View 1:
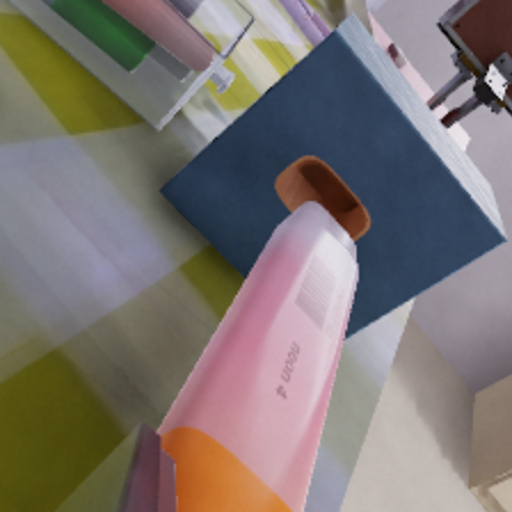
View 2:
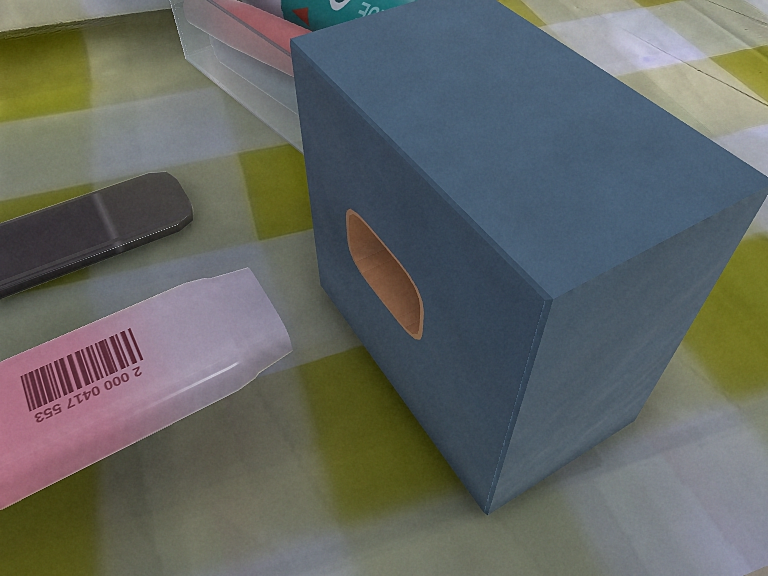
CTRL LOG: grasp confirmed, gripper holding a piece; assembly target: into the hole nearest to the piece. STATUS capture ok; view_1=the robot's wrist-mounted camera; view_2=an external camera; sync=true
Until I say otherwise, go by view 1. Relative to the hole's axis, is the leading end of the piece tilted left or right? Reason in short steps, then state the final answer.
Leading end at (325, 232)
50 mm back along its center line: (281, 342)
If it were straight, that would be at (290, 340)
The difference has a component of 7.4 px left
At about 4.84 px/mm, that's 7.4 / 4.84 = 1.5 mm
Its back end leans asin(1.5 / 50) = 2° that way, so its leading end points right
So: right
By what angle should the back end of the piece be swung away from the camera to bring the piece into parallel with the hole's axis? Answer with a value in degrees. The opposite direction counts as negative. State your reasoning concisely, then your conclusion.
If it were straight, the piece would be seen about 28° from end-on
It's seen about 29° from end-on
Its back end leans 29 - 28 = 1° away from the camera, so its leading end points toward the camera
So: -1
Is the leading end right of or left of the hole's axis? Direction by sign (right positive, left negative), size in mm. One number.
+3.5
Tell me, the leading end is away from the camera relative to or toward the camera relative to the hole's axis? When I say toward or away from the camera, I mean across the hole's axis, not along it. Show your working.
View 1: leading end at (325, 232), hole at (322, 204)
View 2: leading end at (269, 308), hole at (382, 273)
Let g be the gap along the axis, d the offset away from view 1's camera, and s the offset to the right in view 1
s ≈ 3.5 mm
In view 1 it looks 7.4 mm out along the axis: 0.43 g + 0.9 d - 0.02 s = 7.4
In view 2 it looks 24.3 mm out along the axis: 0.94 g + 0.12 d - 0.32 s = 24.3
Solving: g = 27.7 mm, d = -4.9 mm
So: toward
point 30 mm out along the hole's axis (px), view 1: (307, 246)
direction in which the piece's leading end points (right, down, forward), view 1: [0.20, -0.45, 0.87]
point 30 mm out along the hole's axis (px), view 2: (262, 328)
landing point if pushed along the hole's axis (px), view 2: (383, 257)
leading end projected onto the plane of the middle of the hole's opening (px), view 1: (337, 195)
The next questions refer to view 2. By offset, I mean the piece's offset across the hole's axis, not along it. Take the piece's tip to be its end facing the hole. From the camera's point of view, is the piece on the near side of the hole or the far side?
The near side.
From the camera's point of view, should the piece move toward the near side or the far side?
Toward the far side.
